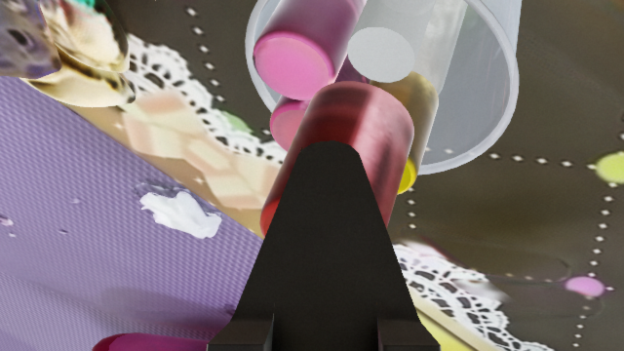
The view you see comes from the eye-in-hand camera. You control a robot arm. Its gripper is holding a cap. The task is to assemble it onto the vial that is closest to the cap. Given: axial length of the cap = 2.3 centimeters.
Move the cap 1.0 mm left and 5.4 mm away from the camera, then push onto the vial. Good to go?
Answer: Yes. It's already straight, so go ahead.
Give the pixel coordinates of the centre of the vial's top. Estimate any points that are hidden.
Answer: (380, 55)
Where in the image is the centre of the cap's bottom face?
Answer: (360, 123)
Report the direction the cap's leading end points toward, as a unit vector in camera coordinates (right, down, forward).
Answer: [0.30, -0.73, 0.62]
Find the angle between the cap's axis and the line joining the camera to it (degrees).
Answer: 47°
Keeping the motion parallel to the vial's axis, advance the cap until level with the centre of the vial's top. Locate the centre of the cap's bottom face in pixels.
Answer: (394, 35)
